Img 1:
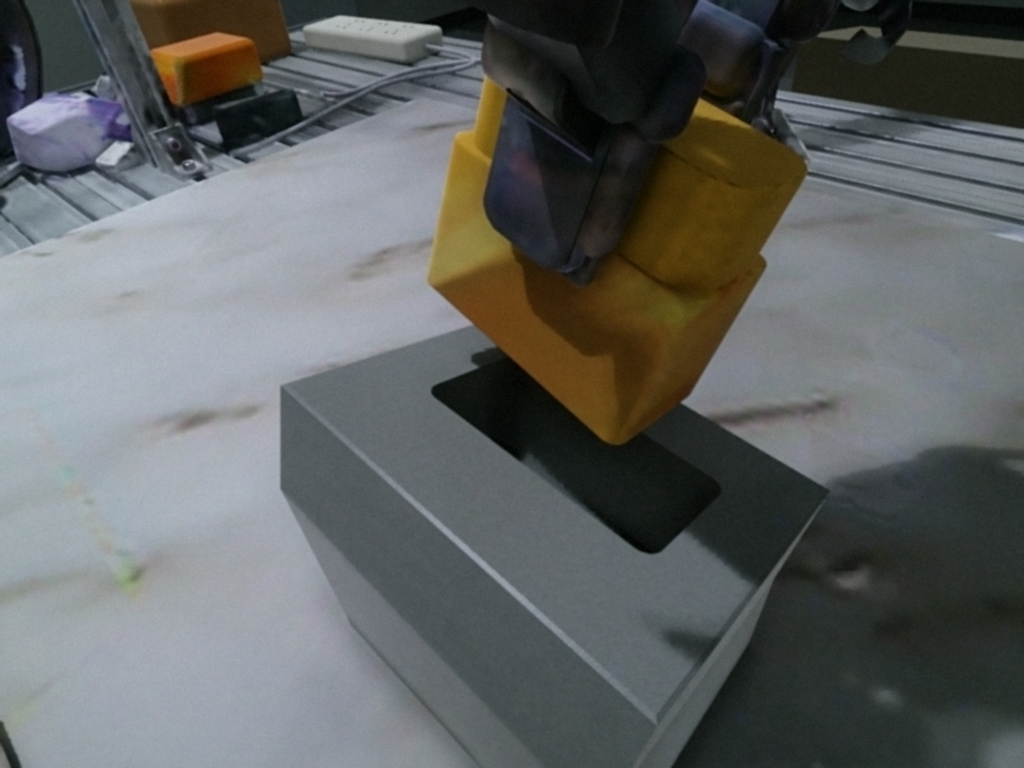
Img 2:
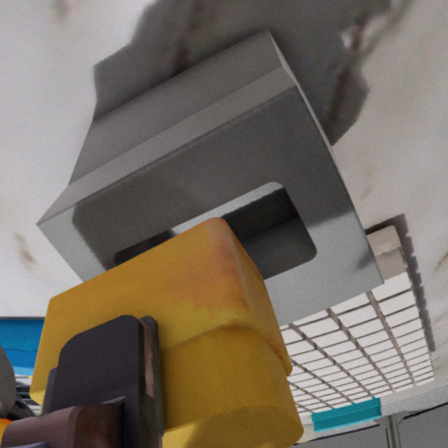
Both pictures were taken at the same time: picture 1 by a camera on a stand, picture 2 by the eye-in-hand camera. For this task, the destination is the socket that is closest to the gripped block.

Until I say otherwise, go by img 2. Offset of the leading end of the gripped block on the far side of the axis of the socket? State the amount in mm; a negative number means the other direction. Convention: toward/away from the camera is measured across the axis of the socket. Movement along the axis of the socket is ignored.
5.0
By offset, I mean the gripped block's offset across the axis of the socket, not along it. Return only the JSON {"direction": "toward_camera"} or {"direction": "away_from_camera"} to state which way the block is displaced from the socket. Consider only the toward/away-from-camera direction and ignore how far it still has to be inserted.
{"direction": "away_from_camera"}
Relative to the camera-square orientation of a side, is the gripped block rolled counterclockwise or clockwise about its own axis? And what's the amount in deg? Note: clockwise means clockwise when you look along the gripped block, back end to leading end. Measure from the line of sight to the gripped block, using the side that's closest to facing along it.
31.9° counterclockwise
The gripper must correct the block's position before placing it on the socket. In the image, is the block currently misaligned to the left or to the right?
To the left
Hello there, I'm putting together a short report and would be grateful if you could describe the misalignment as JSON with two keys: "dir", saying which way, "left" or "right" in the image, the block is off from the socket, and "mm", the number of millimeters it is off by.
{"dir": "left", "mm": 16.8}
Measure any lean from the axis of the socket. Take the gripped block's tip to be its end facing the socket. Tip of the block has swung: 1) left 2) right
1
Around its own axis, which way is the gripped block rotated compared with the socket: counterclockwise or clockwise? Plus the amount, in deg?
1.2° clockwise
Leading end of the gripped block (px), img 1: (555,333)
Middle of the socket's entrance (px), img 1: (571,436)
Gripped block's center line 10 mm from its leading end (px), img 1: (567,300)
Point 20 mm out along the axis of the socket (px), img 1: (594,365)
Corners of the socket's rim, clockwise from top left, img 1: (423,389), (516,353), (727,487), (651,560)
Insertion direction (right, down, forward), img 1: [-0.20, 0.82, 0.53]
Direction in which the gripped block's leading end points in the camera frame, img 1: [-0.23, 0.69, 0.69]
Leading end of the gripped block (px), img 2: (153,294)
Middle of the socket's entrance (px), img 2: (212,258)
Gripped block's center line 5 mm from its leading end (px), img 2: (154,306)
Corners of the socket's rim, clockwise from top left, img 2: (108,255), (279,177), (320,256), (160,317)
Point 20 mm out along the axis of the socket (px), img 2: (208,298)
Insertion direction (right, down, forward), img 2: [0.13, -0.36, 0.92]
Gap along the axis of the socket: 18.0 mm
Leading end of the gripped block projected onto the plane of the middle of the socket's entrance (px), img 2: (163,260)
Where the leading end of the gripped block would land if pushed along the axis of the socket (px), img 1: (538,394)
